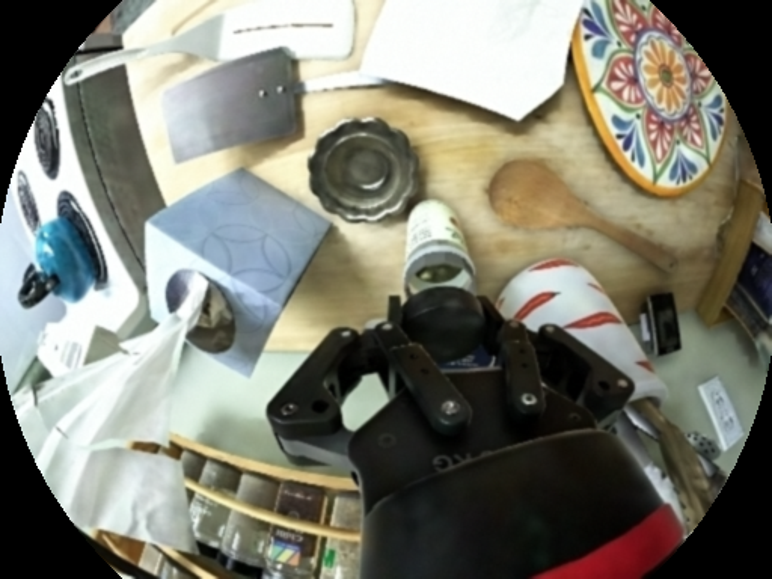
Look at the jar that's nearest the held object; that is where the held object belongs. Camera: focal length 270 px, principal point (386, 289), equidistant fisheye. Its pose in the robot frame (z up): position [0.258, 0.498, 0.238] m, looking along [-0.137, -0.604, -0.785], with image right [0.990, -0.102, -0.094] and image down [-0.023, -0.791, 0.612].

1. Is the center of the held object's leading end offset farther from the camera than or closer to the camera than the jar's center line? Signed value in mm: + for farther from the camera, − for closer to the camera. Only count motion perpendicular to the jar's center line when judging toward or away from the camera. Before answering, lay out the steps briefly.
Leading end at (439, 319), jar at (440, 291)
Gap along the axis ≈ 14.8 mm
Pushed straight on, it lands at (438, 303)
Its miss has a component of 10.9 px farther from the camera
Scale that way ≈ 1.23 px/mm
Offset = 10.9 / 1.23 = 8.9 mm
Final answer: 8.9
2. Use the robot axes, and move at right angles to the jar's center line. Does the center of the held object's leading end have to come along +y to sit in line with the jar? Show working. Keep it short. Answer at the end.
Move right ≈ 2.1 mm, along [1.00, 0.09, 0.00]
Move farther from the camera ≈ -8.9 mm, along [0.09, -1.00, 0.00]
y: 2.1 × 0.09 + -8.9 × -1.0 = 9.1 mm
Final answer: Yes
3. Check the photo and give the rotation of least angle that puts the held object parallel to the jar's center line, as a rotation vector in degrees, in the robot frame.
[-2, -5, 0]
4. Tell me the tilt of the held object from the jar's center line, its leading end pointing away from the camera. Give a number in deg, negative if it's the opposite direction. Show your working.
If it were straight, the held object would be seen about 44° from end-on
It's seen about 47° from end-on
Its rear end leans 47 - 44 = 3° farther from the camera, so its leading end points closer to the camera
Final answer: -3
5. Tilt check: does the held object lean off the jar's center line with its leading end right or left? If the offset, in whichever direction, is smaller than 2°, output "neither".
Left
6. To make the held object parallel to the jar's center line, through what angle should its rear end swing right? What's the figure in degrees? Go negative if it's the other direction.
-4
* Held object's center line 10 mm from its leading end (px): (442, 331)
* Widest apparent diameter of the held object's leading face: 85 px
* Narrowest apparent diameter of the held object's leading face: 59 px
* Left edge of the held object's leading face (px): (397, 325)
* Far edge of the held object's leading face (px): (441, 345)
